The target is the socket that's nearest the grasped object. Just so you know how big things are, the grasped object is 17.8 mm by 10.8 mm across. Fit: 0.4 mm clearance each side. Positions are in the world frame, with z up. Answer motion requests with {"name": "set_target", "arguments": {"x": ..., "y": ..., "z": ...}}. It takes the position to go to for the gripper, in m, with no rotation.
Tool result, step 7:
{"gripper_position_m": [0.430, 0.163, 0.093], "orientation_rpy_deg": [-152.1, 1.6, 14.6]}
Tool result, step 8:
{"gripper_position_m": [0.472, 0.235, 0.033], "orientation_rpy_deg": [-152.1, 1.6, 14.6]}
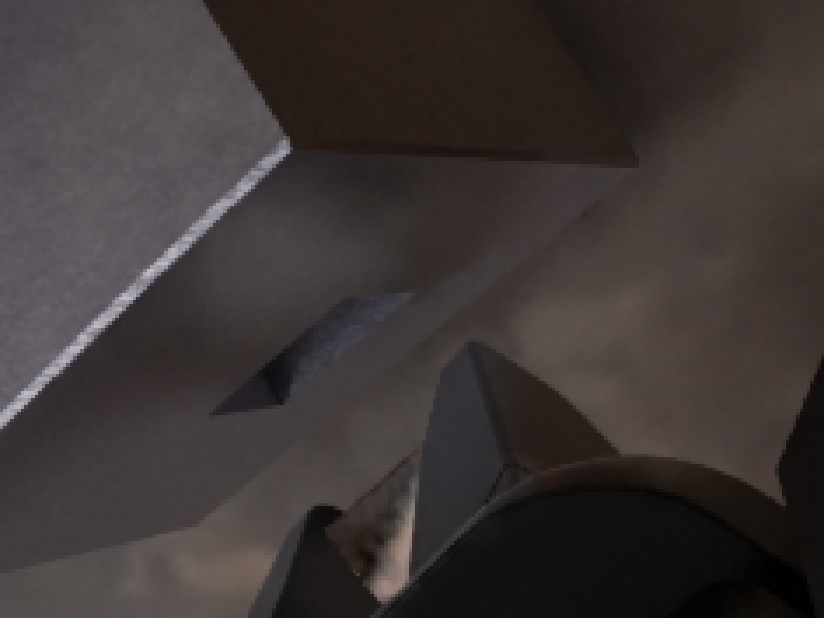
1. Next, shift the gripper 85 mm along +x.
{"name": "set_target", "arguments": {"x": 0.557, "y": 0.235, "z": 0.033}}
